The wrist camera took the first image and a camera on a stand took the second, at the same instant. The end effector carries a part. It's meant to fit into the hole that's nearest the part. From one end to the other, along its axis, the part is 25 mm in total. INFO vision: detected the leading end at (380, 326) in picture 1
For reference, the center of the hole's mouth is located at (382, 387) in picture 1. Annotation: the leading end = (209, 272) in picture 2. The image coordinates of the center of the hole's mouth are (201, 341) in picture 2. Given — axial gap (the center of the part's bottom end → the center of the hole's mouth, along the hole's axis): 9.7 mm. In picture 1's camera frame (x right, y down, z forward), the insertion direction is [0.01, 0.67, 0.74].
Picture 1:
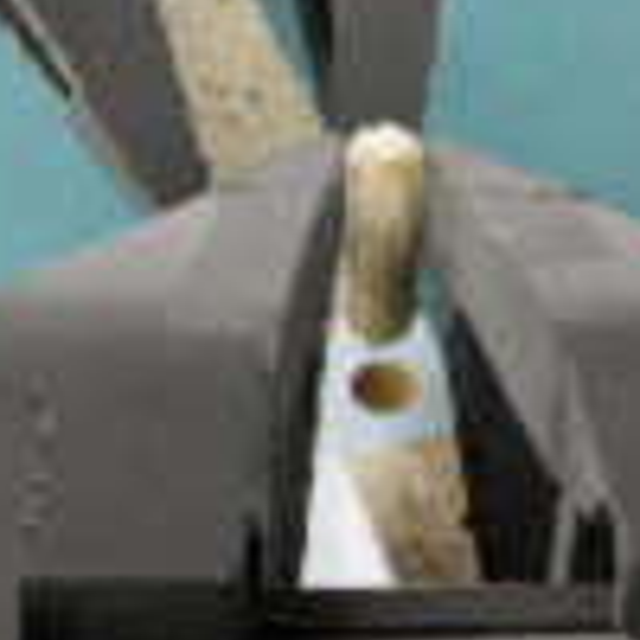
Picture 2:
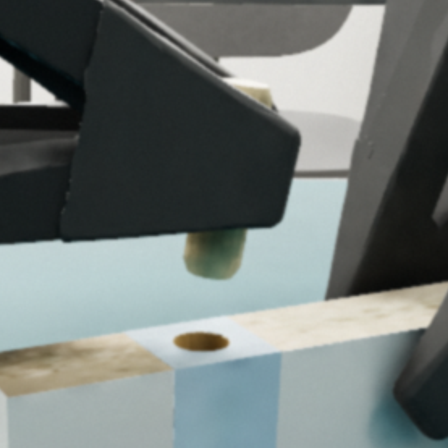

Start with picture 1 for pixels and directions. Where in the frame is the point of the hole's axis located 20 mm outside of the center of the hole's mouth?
(387, 267)
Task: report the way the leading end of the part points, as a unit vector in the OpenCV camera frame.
[0.00, 0.76, 0.65]
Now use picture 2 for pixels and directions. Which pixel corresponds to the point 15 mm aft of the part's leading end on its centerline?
(230, 161)
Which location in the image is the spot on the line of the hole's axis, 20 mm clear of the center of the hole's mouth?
(209, 197)
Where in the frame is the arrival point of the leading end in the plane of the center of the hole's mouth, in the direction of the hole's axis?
(205, 340)
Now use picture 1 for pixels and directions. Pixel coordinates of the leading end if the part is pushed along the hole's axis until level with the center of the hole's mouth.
(378, 382)
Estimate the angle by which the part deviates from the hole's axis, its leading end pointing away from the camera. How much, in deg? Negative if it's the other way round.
-7.0
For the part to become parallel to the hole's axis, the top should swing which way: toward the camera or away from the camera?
toward
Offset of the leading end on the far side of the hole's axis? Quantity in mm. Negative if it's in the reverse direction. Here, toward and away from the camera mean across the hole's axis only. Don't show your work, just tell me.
0.7
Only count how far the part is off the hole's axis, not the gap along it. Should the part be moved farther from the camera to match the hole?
No
